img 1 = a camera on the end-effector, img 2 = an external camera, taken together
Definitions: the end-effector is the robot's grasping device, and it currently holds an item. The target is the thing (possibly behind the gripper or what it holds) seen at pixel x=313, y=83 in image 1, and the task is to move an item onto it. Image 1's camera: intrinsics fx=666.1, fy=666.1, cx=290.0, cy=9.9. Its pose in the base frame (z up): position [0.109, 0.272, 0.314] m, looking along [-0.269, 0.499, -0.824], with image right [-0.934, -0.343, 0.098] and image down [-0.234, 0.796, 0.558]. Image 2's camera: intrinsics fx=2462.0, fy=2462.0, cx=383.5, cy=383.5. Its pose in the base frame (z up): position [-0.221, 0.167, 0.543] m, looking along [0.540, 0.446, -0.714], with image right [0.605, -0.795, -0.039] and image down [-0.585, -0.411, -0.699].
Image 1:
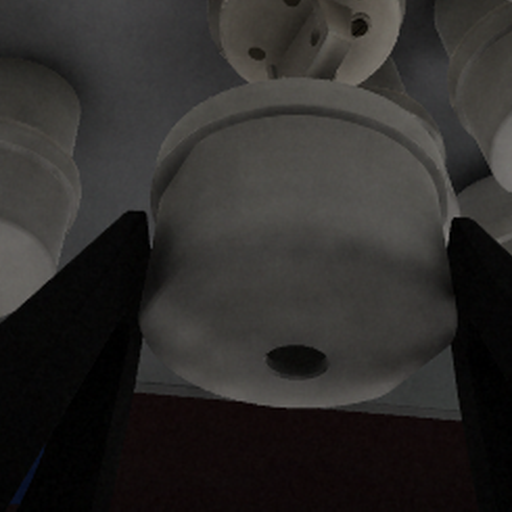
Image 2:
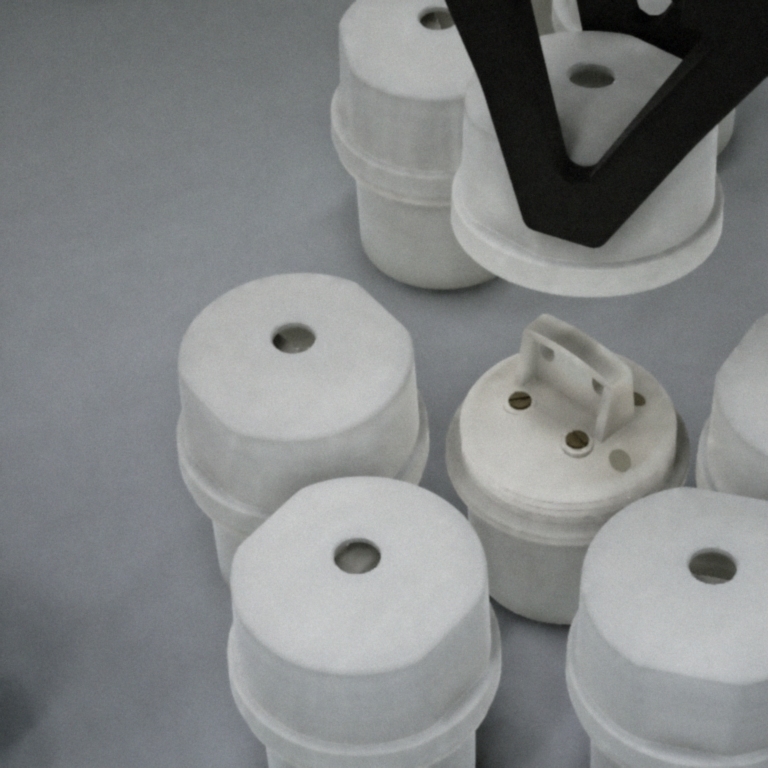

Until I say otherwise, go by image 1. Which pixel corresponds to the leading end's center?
(299, 185)
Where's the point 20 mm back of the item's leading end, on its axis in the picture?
(297, 289)
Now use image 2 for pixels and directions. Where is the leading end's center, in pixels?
(586, 217)
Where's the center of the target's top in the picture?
(577, 341)
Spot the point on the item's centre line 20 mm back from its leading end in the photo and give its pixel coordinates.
(590, 127)
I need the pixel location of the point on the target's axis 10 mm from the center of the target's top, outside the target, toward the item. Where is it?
(578, 304)
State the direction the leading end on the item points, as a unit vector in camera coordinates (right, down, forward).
[0.01, 0.78, 0.63]
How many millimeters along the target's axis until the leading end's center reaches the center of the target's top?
26.8 mm
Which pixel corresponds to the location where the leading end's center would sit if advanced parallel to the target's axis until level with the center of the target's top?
(583, 320)
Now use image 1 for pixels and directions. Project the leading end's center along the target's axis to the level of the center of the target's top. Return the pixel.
(285, 86)
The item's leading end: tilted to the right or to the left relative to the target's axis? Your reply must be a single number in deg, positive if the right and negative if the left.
7
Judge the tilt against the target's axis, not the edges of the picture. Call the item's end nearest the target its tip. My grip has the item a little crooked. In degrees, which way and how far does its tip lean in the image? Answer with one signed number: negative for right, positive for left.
-7°
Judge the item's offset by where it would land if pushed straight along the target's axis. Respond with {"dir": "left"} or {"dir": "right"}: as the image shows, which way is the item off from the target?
{"dir": "left"}
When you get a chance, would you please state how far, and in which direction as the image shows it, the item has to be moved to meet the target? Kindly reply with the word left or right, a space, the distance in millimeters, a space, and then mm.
right 6.0 mm
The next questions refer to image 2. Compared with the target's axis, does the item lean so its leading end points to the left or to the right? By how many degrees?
1° left
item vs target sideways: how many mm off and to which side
1.0 mm, right
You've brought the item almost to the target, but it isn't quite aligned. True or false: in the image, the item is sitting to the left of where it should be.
False
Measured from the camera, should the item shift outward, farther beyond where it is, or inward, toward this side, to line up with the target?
Inward
